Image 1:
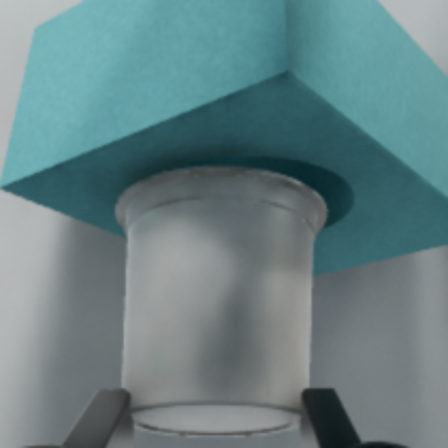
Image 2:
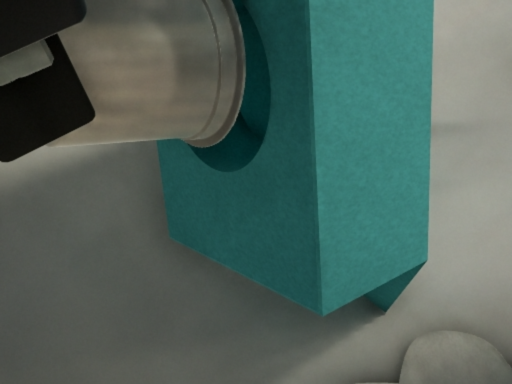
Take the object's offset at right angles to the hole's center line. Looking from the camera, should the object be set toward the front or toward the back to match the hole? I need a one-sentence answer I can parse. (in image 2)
It should be set toward the front.
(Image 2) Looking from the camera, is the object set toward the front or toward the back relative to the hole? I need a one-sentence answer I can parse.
It is set toward the back.
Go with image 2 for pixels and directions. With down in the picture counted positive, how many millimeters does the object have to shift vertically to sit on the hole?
7 mm
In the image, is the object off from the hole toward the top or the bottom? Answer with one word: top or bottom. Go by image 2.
top
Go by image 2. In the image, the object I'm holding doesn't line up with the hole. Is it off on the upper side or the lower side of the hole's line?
upper
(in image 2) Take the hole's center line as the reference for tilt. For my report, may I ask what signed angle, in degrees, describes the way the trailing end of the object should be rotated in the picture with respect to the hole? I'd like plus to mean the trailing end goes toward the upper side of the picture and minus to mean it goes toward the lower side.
-2°
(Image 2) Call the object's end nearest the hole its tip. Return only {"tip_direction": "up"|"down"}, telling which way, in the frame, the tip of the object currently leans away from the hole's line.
{"tip_direction": "down"}
